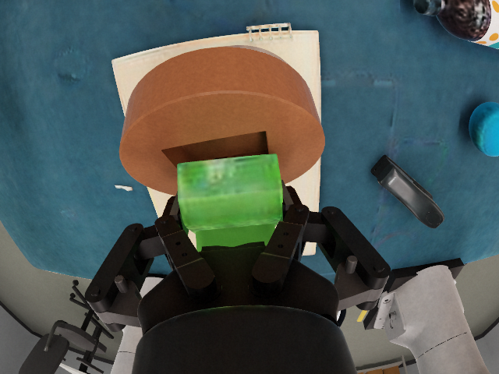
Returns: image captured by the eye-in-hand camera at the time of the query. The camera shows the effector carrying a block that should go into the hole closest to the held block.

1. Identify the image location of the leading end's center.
(229, 175)
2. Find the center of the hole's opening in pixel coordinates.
(223, 163)
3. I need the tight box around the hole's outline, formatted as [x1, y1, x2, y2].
[160, 130, 272, 187]
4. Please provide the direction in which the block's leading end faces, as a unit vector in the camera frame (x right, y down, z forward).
[-0.11, -0.94, 0.31]
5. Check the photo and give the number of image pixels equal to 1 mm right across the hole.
1.5
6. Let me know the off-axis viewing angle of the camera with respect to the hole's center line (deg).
62.1°
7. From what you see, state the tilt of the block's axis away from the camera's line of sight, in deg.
68.6°
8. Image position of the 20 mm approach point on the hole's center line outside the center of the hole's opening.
(225, 191)
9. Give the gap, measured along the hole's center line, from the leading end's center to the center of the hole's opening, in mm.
3.0 mm
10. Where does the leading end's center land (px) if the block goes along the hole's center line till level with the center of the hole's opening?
(229, 171)
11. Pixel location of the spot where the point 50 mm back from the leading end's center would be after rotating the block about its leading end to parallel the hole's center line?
(235, 243)
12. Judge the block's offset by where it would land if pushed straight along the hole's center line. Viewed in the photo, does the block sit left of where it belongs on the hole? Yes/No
No
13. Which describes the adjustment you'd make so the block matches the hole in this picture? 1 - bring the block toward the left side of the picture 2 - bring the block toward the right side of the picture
1
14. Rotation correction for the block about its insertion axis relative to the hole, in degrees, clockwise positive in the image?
-7.8
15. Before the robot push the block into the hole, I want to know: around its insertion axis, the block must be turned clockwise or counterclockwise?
Counterclockwise
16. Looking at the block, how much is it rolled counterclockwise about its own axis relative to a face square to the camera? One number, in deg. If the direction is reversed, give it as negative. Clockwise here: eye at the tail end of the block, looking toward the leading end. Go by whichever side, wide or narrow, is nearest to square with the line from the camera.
1.7
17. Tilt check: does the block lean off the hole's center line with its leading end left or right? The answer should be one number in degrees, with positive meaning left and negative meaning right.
0.3
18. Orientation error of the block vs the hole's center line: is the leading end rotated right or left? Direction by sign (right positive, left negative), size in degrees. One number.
-0.3
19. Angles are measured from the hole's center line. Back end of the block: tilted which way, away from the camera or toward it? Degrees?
Away from the camera, 3.8°
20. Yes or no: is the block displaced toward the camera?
No
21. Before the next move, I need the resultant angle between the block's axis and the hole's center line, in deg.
3.9°
